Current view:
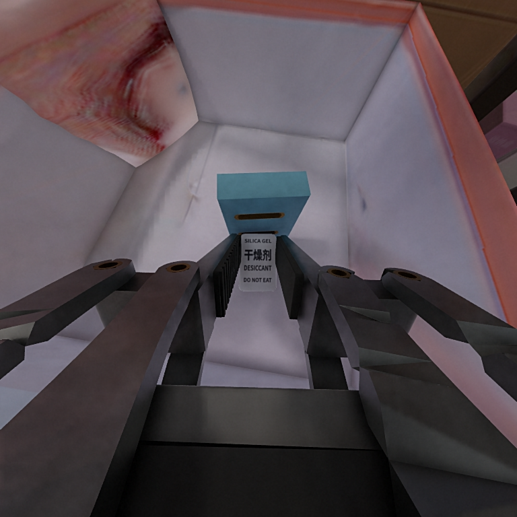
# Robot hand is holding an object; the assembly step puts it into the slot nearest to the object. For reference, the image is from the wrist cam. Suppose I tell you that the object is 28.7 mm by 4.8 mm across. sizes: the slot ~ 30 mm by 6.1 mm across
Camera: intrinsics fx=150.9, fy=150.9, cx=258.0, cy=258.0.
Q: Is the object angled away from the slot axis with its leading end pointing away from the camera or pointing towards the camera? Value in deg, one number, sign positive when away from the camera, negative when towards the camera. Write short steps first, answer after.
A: If it were straight, the object would be seen about 65° from end-on
It's seen about 72° from end-on
Its tail end leans 72 - 65 = 7° away from the camera, so its leading end points towards the camera
=> -7

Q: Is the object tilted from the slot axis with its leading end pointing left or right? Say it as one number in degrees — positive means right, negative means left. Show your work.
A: Leading end at (258, 233)
30 mm back along its center line: (257, 271)
If it were straight, that would be at (261, 270)
The difference has a component of 3.7 px left
At about 1.32 px/mm, that's 3.7 / 1.32 = 2.8 mm
Its tail end leans asin(2.8 / 30) = 5° that way, so its leading end points right
=> 5

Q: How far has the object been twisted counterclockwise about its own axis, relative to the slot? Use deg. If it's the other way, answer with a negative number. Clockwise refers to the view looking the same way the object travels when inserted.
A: 3

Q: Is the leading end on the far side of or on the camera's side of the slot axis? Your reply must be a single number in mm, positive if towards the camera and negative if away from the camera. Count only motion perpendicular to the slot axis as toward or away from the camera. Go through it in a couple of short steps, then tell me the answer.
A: Leading end at (258, 233), slot at (258, 233)
Gap along the axis ≈ 2.9 mm
Pushed straight in, it lands at (257, 230)
Its miss has a component of 3.2 px towards the camera
Scale that way ≈ 0.54 px/mm
Offset = 3.2 / 0.54 = 5.9 mm
=> 5.9

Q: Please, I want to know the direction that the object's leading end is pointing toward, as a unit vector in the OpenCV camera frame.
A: [0.01, -0.99, 0.14]

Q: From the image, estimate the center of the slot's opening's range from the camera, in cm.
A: 12.9 cm

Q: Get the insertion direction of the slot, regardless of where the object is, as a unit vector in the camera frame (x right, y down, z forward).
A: [-0.08, -0.96, 0.28]
